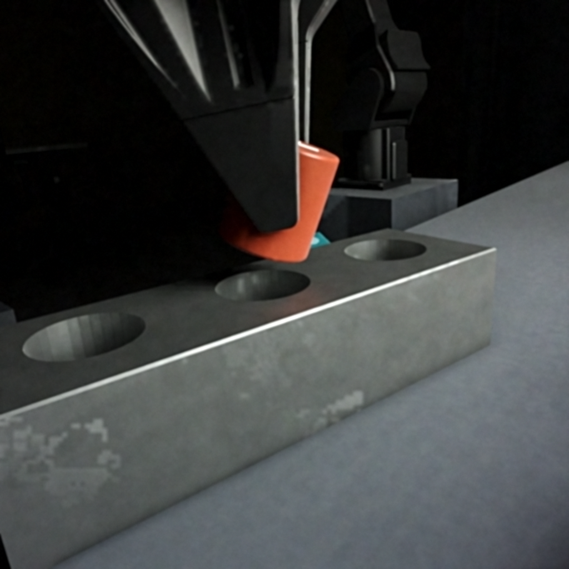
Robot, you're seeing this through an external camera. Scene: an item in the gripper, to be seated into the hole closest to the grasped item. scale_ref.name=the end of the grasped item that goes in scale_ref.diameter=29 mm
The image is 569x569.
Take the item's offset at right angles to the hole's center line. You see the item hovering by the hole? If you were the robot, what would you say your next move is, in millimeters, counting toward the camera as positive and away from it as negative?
+5.4 mm
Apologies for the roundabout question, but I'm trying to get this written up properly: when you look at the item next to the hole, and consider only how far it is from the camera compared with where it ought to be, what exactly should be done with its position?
Move it closer to the camera
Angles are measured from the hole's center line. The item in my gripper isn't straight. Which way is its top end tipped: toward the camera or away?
Toward the camera.
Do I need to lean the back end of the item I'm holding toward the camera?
No.
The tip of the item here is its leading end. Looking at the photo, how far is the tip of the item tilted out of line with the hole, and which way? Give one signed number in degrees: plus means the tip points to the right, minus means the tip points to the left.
-22°
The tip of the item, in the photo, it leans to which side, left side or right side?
left
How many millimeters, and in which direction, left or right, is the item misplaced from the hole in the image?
0.9 mm, right
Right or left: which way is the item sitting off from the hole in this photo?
right
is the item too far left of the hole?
no
